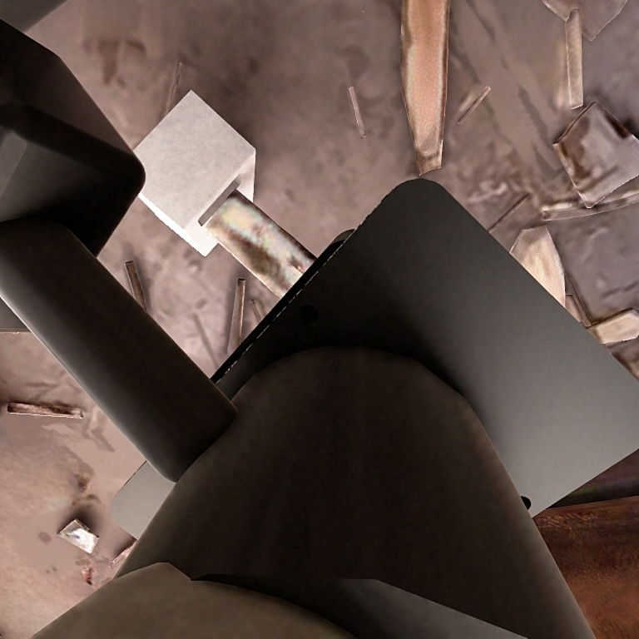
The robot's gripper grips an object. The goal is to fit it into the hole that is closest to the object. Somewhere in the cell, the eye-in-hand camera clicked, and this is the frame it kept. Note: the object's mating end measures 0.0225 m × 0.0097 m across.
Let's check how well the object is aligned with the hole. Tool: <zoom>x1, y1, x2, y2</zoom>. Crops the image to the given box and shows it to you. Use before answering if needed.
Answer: <zoom>170, 150, 350, 330</zoom>
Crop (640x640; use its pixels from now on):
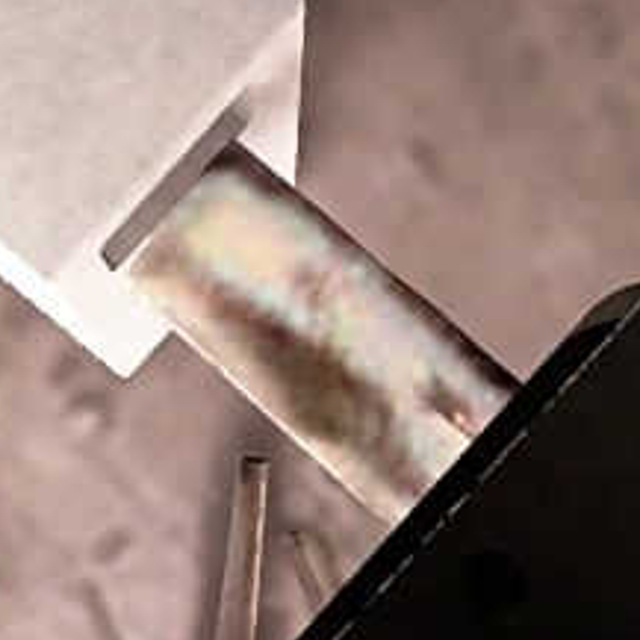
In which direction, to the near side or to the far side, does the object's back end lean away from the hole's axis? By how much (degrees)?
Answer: 4° to the near side
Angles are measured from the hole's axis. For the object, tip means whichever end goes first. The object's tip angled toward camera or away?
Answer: away
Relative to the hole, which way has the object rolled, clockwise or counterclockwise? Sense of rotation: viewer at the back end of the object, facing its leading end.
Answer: Counterclockwise
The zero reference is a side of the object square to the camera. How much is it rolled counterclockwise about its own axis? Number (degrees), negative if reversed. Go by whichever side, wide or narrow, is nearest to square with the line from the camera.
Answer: -5
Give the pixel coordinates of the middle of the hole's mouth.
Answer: (181, 179)
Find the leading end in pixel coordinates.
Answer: (177, 209)
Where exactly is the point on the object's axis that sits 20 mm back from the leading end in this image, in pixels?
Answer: (305, 320)
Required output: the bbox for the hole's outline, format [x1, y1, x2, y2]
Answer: [97, 76, 256, 276]
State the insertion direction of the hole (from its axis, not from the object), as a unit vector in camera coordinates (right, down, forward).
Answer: [-0.75, -0.64, -0.16]
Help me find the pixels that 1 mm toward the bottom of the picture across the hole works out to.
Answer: 8.4
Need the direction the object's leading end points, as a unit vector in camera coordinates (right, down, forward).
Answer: [-0.76, -0.65, -0.09]
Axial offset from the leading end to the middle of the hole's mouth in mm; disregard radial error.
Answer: 2 mm
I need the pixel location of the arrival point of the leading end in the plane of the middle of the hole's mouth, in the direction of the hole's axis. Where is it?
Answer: (165, 198)
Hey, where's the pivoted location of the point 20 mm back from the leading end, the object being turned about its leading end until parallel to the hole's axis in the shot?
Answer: (306, 322)
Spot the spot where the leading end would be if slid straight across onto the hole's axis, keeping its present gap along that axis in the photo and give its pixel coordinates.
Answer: (193, 190)
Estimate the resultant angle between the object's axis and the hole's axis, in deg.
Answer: 4
